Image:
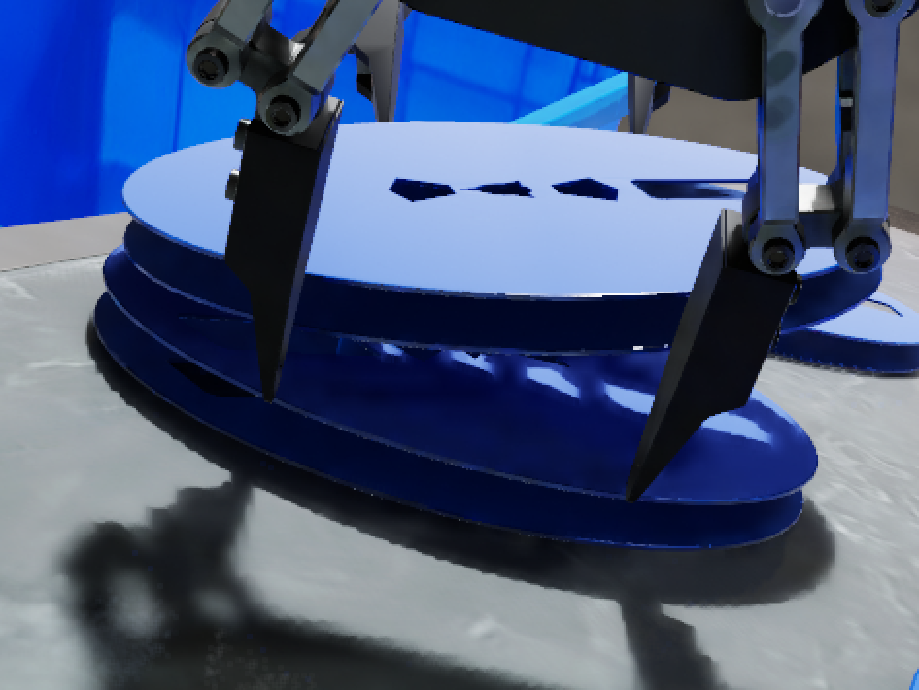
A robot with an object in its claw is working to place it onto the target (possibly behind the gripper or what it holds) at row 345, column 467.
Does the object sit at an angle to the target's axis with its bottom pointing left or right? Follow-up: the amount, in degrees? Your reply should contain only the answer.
13° right
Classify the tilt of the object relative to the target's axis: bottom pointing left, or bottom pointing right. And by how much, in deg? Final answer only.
13° right
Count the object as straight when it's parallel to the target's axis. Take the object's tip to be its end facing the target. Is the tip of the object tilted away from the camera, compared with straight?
Yes
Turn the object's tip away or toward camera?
toward
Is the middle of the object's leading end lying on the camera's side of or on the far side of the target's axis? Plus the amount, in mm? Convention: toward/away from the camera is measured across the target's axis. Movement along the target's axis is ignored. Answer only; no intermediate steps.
0.4 mm to the far side
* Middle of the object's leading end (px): [501, 237]
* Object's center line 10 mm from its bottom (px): [503, 196]
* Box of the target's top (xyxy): [103, 229, 816, 501]
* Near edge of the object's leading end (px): [477, 353]
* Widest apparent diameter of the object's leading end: 759 px
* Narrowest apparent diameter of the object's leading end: 190 px
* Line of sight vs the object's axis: 76°
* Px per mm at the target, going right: 4.1
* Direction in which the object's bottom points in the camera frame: [-0.04, 0.92, 0.38]
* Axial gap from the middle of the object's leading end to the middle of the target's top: 27.7 mm
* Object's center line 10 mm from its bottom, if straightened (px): [513, 197]
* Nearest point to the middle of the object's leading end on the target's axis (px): [498, 237]
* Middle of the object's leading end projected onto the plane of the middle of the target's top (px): [471, 345]
